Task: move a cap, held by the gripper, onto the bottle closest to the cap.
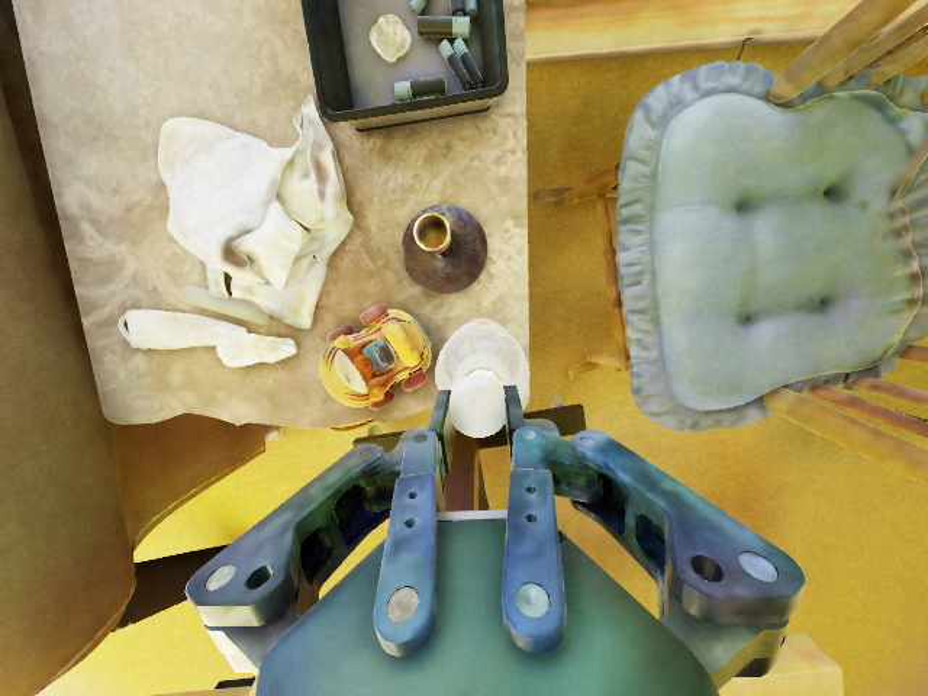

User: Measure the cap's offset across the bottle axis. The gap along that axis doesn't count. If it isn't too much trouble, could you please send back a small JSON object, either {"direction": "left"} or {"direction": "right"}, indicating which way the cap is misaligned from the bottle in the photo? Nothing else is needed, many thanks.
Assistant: {"direction": "left"}

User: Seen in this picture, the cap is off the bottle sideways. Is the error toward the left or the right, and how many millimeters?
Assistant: Toward the left, 2 mm

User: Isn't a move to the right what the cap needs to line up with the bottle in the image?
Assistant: Yes
